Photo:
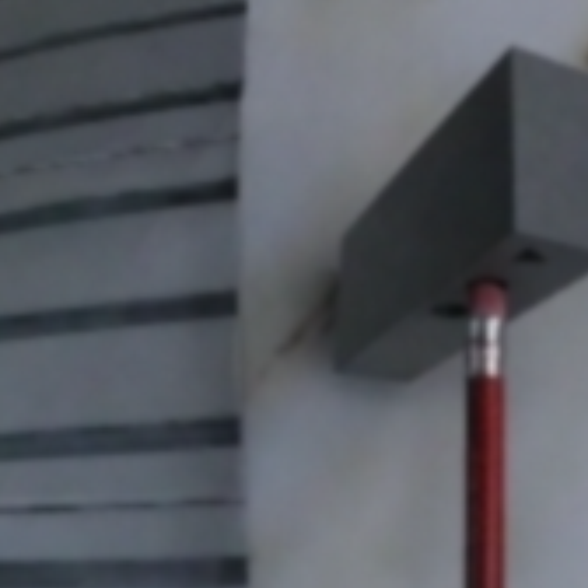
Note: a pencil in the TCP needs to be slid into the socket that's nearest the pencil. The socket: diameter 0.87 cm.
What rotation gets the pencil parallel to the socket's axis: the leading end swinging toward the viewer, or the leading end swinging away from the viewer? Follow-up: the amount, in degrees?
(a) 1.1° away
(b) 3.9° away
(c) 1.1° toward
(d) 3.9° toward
d
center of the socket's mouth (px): (486,286)
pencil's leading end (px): (485,290)
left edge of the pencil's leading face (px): (467,290)
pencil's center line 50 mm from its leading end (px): (484,539)
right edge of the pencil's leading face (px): (503,290)
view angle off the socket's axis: 67.3°
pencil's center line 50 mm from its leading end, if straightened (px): (487,541)
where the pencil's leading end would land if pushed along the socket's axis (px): (485,286)
